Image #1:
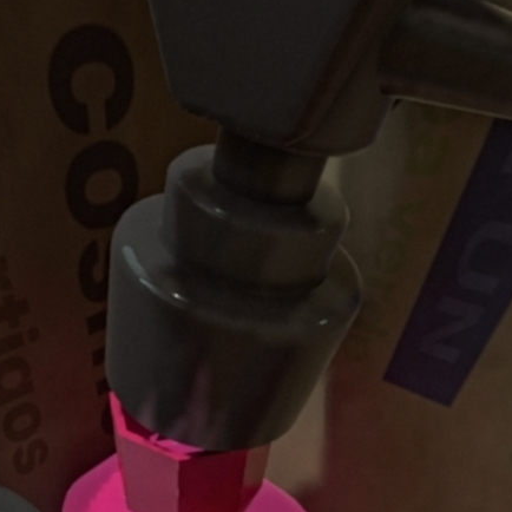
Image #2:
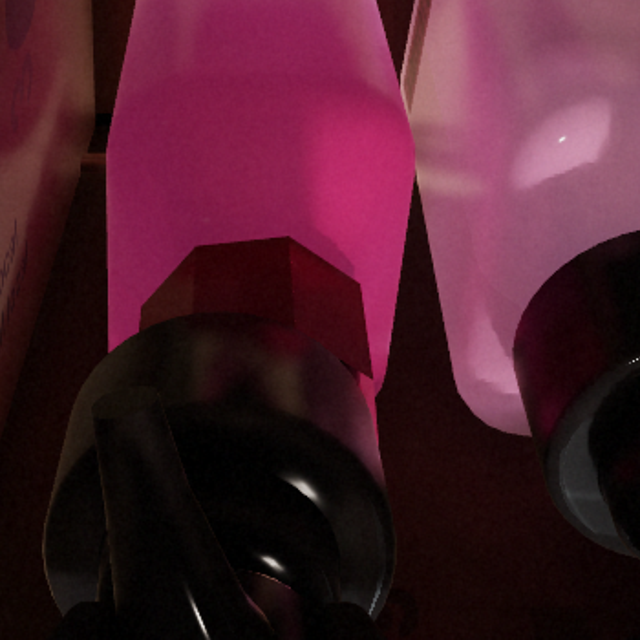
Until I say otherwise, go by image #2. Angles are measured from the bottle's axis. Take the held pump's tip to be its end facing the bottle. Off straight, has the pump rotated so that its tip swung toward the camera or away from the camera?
Away from the camera

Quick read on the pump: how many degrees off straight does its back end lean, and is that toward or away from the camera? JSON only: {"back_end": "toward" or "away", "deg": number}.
{"back_end": "toward", "deg": 12}

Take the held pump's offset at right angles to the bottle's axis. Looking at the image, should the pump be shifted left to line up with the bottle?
No

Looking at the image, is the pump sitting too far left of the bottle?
Yes
